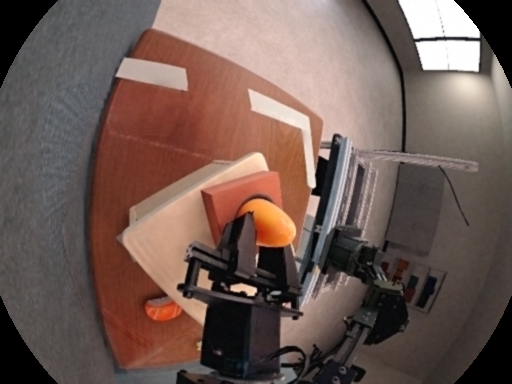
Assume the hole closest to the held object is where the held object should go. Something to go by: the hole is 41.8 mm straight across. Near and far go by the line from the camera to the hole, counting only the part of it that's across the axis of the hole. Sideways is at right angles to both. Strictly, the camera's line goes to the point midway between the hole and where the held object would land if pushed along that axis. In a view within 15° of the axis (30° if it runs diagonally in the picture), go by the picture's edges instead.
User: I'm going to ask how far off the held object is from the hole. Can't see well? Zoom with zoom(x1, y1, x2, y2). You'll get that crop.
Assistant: zoom(210, 150, 330, 270)
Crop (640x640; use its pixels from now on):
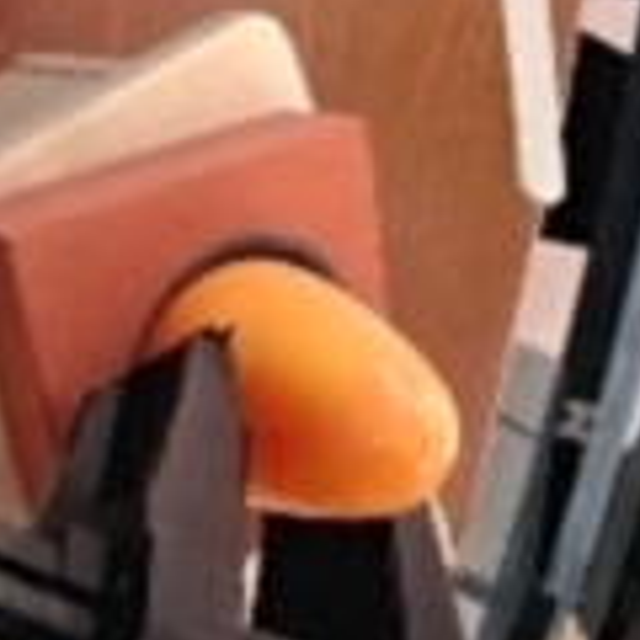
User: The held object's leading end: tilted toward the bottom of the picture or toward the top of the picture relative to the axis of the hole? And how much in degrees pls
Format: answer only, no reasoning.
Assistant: 0°
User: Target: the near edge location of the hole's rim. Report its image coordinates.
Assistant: [153, 331]
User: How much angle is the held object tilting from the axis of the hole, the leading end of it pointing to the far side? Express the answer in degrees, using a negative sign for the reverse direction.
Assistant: 9
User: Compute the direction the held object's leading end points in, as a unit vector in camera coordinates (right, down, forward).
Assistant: [-0.49, -0.09, 0.87]
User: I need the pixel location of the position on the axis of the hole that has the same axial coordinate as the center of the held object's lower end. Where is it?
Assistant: [260, 380]
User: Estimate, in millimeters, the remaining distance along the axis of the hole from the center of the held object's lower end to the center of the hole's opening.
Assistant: 2.2 mm
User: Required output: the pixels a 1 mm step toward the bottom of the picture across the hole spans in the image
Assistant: 6.3
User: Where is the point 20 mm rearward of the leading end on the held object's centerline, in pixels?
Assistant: [316, 407]
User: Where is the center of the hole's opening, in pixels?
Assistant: [251, 376]
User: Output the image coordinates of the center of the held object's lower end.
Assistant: [245, 376]
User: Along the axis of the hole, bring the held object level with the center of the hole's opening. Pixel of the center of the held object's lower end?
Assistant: [237, 372]
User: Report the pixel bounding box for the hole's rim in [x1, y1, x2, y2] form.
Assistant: [138, 247, 349, 499]
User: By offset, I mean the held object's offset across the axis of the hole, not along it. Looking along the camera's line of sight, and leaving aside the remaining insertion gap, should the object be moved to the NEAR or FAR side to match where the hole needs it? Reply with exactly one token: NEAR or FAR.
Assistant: FAR
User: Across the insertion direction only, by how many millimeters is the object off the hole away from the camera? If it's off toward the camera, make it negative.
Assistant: -3.1 mm
